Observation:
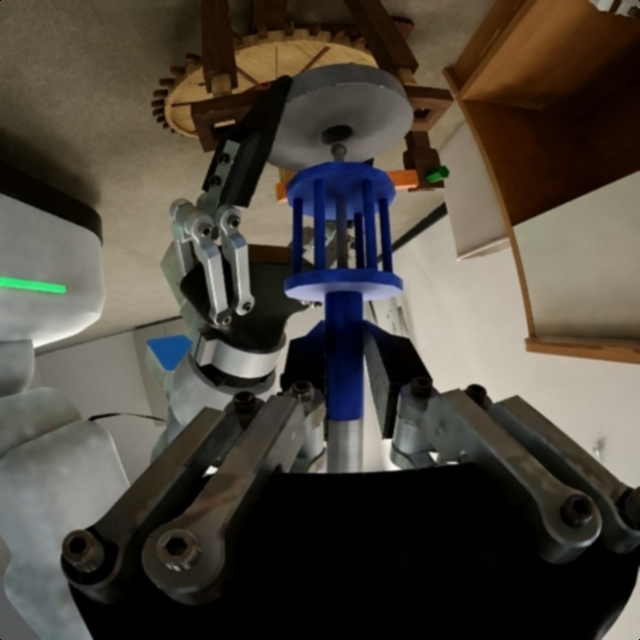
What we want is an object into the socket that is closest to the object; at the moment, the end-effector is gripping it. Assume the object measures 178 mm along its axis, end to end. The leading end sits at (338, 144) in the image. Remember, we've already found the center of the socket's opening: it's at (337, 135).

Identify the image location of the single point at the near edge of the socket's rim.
(334, 126)

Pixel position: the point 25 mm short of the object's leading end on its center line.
(340, 186)

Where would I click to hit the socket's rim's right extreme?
(353, 131)

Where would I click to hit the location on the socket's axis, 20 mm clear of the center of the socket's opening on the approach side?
(346, 168)

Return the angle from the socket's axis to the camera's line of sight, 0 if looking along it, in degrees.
58

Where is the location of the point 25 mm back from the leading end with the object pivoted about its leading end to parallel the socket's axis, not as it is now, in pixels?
(350, 187)

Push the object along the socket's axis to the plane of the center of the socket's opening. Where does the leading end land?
(336, 135)

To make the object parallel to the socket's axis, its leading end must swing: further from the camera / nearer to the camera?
nearer

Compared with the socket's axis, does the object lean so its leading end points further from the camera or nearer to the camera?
further
